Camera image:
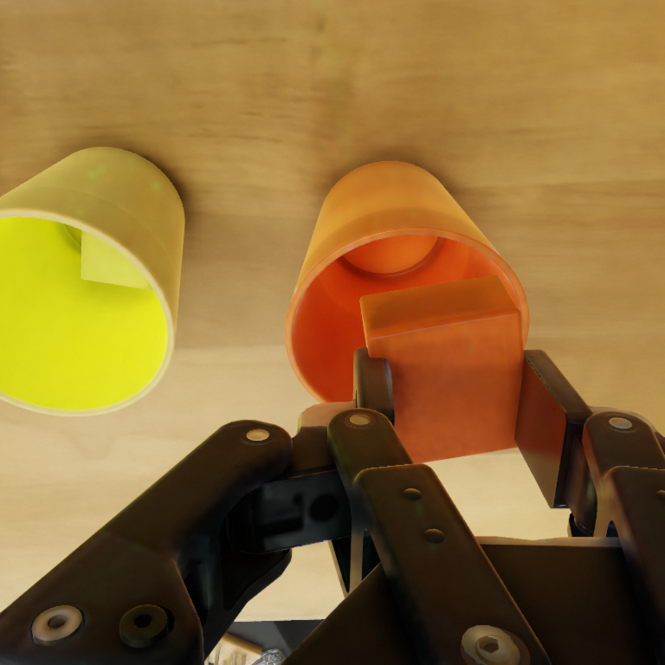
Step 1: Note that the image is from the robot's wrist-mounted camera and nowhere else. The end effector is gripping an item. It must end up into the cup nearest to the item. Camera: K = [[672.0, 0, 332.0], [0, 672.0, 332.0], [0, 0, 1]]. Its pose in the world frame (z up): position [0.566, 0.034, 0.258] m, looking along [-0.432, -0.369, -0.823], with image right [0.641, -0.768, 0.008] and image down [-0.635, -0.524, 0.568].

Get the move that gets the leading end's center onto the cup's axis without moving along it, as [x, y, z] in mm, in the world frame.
[-13.7, -5.5, 0.0]
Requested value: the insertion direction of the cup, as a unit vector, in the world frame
[0.00, 0.00, -1.00]
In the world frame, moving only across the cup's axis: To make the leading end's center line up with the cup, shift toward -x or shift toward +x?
-x
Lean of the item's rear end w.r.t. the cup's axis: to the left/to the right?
right
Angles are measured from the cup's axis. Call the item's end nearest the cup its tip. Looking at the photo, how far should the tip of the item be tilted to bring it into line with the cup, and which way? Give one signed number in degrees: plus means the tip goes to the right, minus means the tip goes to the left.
2°
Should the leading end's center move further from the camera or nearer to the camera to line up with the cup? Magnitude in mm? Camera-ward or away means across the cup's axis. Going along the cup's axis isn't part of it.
further, 12.6 mm
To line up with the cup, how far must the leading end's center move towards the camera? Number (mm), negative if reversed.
-12.6
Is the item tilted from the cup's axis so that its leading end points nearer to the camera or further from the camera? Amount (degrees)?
further, 12°
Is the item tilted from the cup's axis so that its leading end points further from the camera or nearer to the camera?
further
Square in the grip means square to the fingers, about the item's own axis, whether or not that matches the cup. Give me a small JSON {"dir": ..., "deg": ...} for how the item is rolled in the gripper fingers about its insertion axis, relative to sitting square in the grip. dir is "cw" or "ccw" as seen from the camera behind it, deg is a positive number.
{"dir": "ccw", "deg": 10}
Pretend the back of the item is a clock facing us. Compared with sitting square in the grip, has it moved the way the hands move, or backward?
It has moved backward, 10°.
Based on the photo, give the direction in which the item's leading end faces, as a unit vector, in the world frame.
[-0.16, -0.15, -0.98]
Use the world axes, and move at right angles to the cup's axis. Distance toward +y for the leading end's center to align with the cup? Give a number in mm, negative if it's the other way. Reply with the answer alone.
-5.5
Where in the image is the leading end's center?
(435, 346)
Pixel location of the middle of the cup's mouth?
(406, 338)
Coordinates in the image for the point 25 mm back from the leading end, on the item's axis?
(449, 387)
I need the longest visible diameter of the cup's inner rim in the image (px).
231 px
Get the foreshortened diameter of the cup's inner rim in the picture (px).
185 px
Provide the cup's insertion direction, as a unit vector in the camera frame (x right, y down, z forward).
[-0.01, -0.57, 0.82]
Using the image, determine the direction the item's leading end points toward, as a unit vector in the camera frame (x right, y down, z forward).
[0.00, -0.38, 0.93]
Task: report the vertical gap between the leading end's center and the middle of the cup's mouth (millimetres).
24.1 mm
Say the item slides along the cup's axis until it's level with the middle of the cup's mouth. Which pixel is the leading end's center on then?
(424, 300)
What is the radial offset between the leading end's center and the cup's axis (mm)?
14.8 mm
